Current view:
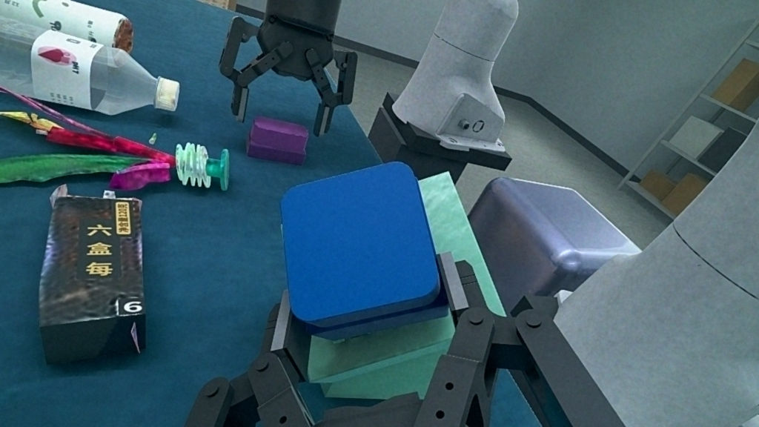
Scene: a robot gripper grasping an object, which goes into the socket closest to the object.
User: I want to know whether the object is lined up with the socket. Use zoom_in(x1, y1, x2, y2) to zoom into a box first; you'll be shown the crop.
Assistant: zoom_in(200, 150, 470, 420)
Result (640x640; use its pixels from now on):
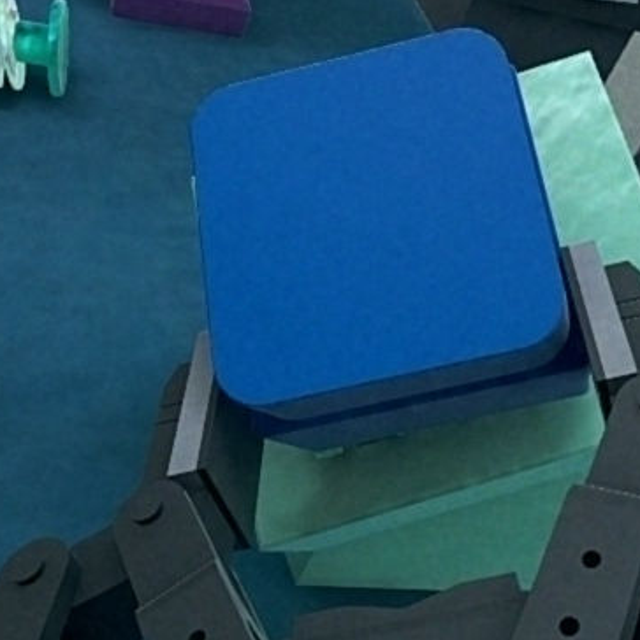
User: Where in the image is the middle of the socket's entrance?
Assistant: [416, 282]
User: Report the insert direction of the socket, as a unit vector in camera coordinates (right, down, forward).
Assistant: [0.15, 0.38, 0.91]
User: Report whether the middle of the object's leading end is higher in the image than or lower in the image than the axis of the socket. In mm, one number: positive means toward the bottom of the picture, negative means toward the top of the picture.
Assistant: 2.3
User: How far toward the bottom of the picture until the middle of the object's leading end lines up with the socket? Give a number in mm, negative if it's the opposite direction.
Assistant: -2.3
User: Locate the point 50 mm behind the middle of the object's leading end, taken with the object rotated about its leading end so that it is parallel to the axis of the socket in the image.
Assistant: [381, 217]
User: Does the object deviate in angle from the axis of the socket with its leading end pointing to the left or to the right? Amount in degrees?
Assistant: right, 1°
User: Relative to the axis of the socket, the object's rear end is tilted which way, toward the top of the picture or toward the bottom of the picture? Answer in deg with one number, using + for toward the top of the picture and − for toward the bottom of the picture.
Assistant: -1
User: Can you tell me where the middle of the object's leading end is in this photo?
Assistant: [422, 284]
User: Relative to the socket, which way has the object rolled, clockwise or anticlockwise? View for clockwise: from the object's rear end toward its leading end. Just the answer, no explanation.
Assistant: clockwise
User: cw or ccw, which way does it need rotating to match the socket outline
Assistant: ccw
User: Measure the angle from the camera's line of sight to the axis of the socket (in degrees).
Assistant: 17°
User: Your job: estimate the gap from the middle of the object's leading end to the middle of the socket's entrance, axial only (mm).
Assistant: 6.5 mm
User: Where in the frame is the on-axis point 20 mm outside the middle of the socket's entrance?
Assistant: [402, 259]
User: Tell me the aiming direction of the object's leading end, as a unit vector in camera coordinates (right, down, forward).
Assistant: [0.17, 0.36, 0.92]
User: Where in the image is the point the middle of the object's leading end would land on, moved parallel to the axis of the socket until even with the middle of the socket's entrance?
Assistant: [426, 291]
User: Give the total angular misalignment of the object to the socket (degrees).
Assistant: 1°
